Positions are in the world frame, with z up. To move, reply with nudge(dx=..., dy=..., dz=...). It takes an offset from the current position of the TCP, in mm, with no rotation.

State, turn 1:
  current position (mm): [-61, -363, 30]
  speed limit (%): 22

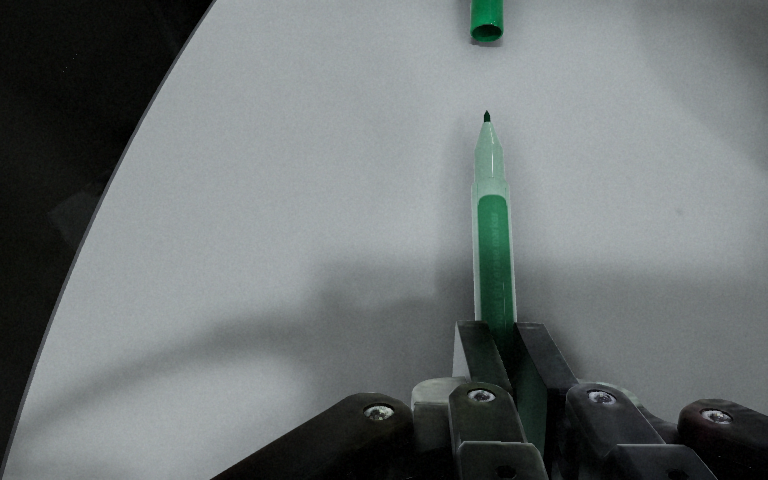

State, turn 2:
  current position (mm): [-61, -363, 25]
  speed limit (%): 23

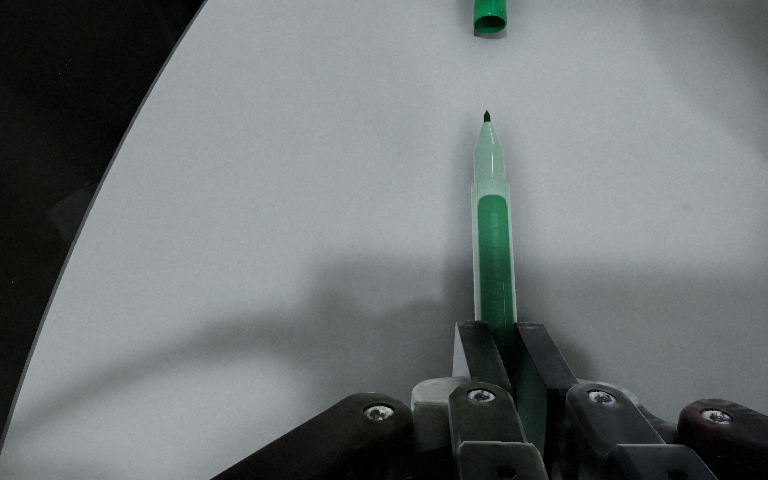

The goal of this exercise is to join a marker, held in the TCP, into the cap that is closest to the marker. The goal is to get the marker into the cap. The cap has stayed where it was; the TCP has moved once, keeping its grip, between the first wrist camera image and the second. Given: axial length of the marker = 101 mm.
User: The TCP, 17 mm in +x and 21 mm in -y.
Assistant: nudge(dx=17, dy=-21, dz=0)
